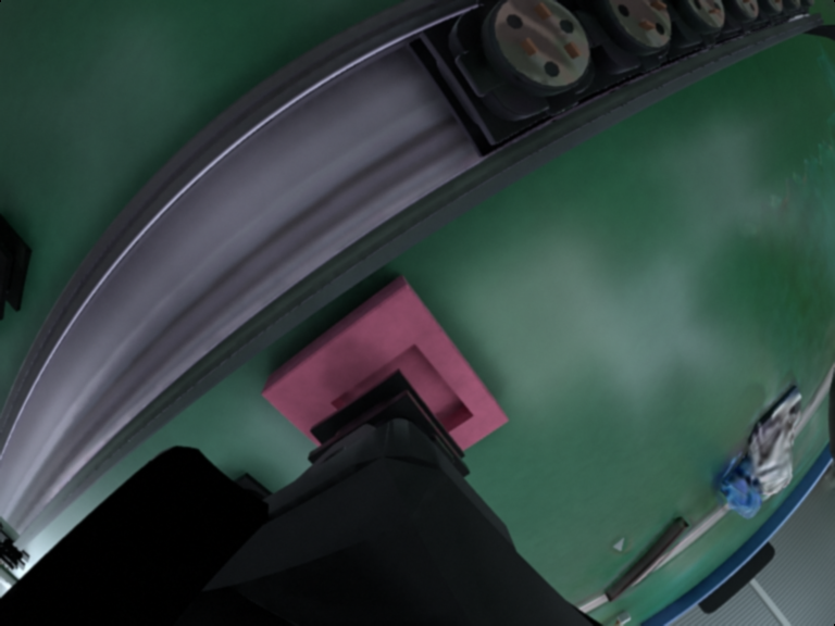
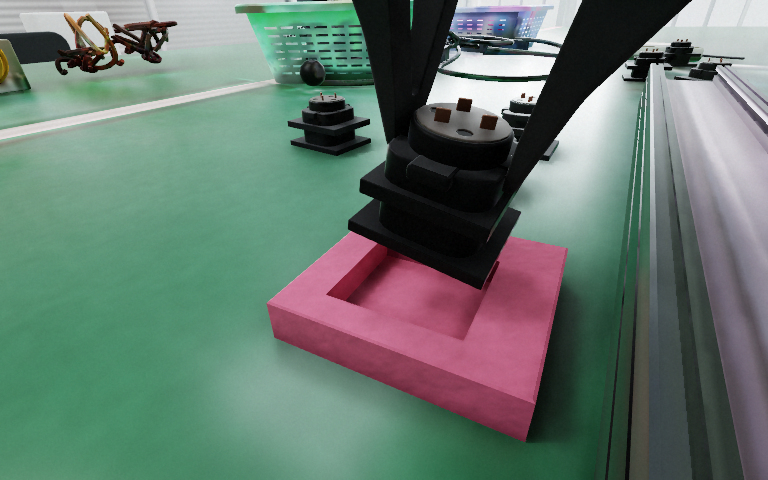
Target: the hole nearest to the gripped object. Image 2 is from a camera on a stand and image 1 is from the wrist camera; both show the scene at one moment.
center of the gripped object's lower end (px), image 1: (388, 441)
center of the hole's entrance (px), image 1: (404, 410)
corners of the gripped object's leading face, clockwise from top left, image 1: (310, 426), (399, 367), (463, 451), (380, 501)
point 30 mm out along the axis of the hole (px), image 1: (415, 458)
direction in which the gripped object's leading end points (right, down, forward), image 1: [-0.10, -0.15, 0.98]
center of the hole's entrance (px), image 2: (417, 277)
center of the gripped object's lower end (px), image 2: (437, 224)
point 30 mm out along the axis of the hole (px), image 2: (419, 196)
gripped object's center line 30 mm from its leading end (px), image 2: (458, 139)
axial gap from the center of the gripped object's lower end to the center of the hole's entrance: 17.4 mm
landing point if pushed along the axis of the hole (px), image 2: (435, 268)
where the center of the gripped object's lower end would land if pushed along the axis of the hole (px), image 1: (385, 415)

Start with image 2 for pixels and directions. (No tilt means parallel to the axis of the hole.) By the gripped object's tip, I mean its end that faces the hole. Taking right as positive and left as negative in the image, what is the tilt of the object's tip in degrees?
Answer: -9°

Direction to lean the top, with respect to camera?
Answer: Away from the camera.

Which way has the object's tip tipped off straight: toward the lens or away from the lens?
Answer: Away from the lens, by 7°.

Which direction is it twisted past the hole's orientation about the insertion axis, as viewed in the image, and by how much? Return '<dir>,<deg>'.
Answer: clockwise,2

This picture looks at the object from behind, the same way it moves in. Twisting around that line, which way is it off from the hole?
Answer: Clockwise.

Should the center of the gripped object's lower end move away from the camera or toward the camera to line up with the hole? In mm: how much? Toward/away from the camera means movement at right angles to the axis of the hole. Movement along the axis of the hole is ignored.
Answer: toward, 6.0 mm

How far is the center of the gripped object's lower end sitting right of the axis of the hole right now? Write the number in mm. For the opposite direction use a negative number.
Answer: +6.0

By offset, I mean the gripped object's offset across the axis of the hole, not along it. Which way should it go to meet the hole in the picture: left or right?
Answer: Left

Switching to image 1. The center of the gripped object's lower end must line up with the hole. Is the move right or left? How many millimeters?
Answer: right, 8.4 mm

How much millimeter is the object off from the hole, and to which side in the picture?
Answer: 8.4 mm to the left
